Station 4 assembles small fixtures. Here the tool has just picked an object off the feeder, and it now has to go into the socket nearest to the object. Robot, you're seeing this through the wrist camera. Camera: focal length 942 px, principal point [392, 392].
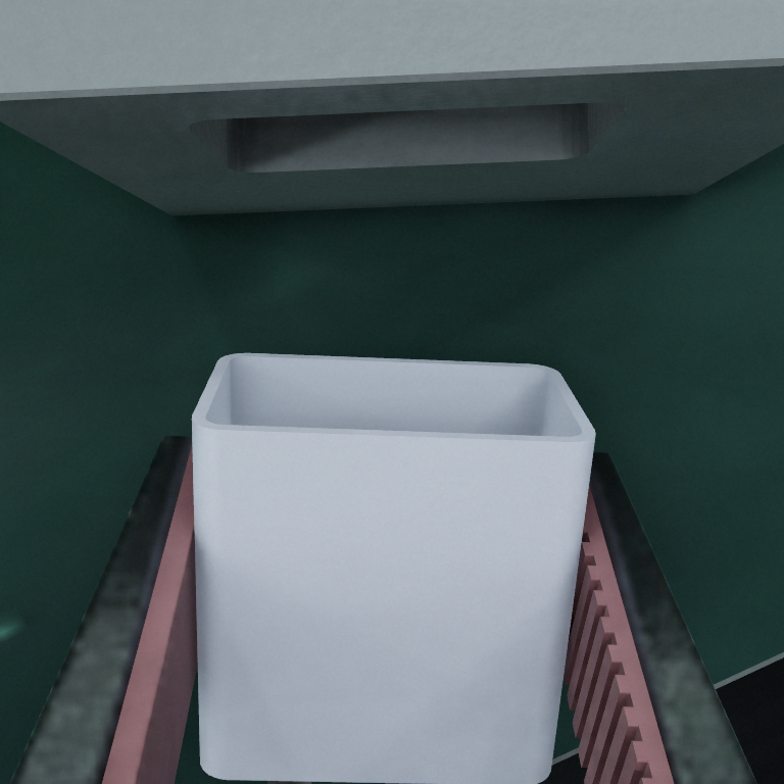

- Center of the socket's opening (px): [406, 142]
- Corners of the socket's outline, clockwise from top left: [179, 120], [634, 100], [583, 158], [234, 173]
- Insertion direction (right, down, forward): [-0.04, -1.00, -0.04]
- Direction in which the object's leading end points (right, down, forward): [0.05, -0.94, -0.34]
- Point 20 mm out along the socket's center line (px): [412, 298]
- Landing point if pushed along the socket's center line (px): [383, 142]
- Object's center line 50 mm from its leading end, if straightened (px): [406, 772]

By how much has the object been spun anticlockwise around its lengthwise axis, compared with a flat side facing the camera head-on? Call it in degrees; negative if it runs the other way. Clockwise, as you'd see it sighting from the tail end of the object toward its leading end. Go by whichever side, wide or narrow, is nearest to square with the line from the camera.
-3

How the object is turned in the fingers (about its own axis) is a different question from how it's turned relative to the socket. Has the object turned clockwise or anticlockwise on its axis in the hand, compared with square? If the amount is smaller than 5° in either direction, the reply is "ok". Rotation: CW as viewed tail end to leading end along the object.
ok

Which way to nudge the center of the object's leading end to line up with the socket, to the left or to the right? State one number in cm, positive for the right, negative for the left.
0.30

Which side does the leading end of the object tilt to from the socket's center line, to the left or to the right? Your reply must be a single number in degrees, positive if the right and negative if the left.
5

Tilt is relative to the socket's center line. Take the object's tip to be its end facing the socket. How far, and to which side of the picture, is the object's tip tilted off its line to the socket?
5° to the right

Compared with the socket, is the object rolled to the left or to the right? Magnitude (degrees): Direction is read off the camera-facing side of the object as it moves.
Right, 3°

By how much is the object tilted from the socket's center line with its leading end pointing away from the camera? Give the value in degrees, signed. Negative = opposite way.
-17

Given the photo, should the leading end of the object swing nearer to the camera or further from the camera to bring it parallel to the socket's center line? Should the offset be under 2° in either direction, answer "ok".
Further
